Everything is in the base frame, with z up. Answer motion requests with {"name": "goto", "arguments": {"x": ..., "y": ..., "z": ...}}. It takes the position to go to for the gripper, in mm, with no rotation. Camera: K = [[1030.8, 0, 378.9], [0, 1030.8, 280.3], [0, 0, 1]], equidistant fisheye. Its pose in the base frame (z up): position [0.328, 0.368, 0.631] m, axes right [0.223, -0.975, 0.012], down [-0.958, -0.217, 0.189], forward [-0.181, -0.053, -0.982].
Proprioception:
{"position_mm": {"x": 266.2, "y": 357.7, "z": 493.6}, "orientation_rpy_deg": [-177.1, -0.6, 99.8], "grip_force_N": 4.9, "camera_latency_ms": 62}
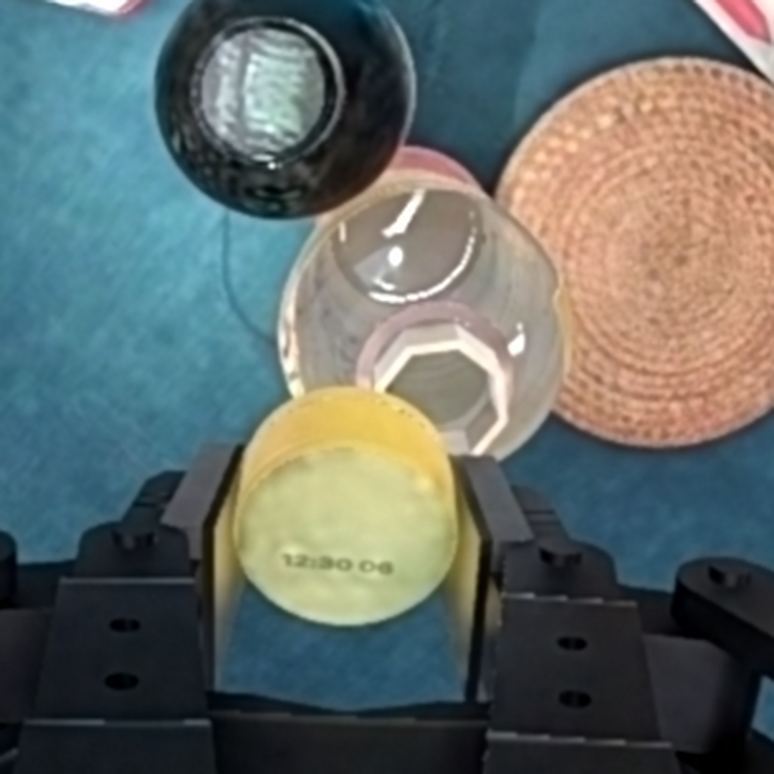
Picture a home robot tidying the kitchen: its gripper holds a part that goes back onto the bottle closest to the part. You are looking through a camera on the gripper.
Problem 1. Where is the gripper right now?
{"x": 266.2, "y": 357.7, "z": 493.6}

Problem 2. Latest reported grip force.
4.9 N

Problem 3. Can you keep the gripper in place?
{"name": "goto", "arguments": {"x": 266.2, "y": 357.7, "z": 493.6}}

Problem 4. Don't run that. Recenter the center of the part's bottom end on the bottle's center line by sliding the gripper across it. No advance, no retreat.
{"name": "goto", "arguments": {"x": 269.0, "y": 341.6, "z": 493.6}}
